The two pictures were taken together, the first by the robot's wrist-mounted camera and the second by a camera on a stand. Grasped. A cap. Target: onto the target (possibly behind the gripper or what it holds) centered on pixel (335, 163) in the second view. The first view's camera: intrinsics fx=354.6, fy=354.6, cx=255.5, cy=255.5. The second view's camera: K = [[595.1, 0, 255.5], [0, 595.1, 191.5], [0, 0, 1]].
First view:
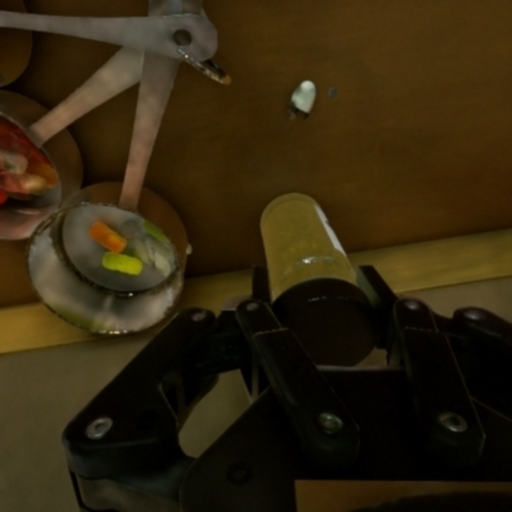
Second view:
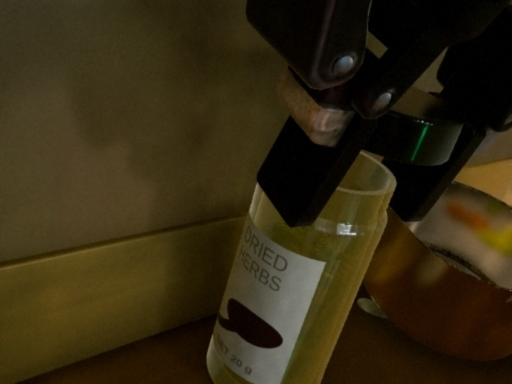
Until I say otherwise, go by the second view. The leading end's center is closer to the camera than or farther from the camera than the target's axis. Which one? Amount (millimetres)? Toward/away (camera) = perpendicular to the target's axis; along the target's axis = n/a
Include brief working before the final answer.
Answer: The second view: leading end at (374, 130), target at (335, 163)
The first view: leading end at (318, 319), target at (321, 307)
Let g be the gap along the axis, d the offset away from the second view's camera, and s the offset to the right in the second view
s ≈ 7.7 mm
In the second view it looks 12.5 mm out along the axis: 0.94 g + 0.35 d - 0.01 s = 12.5
In the first view it looks -2.5 mm across the axis (right is positive): -0.94 d - 0.35 s = -2.5
Solving: g = 13.5 mm, d = -0.2 mm
Answer: 0.2 mm closer
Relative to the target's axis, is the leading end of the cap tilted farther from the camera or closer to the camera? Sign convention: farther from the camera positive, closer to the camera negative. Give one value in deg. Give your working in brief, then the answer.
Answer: Leading end at (374, 130)
10 mm back along its center line: (387, 98)
If it were straight, that would be at (386, 98)
The difference has a component of 0.3 px farther from the camera
At about 0.84 px/mm, that's 0.3 / 0.84 = 0.4 mm
Its rear end leans asin(0.4 / 10) = 2° that way, so its leading end points closer to the camera
Answer: -2
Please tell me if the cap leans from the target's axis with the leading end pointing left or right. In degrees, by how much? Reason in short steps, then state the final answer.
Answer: Leading end at (374, 130)
10 mm back along its center line: (387, 98)
If it were straight, that would be at (386, 98)
The difference has a component of 0.5 px right
At about 3.57 px/mm, that's 0.5 / 3.57 = 0.1 mm
Its rear end leans asin(0.1 / 10) = 1° that way, so its leading end points left
Answer: 1° left
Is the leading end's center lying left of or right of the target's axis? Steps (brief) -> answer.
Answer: Leading end at (374, 130), target at (335, 163)
Gap along the axis ≈ 13.5 mm
Pushed straight on, it lands at (359, 171)
Its miss has a component of 25.7 px right
Scale that way ≈ 3.35 px/mm
Offset = 25.7 / 3.35 = 7.7 mm
Answer: right
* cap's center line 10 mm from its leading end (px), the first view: (323, 336)
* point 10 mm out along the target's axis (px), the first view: (326, 323)
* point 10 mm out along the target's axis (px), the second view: (345, 132)
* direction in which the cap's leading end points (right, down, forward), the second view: [-0.28, 0.87, 0.41]
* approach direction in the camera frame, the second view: [-0.26, 0.86, 0.43]
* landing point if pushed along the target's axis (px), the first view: (311, 298)
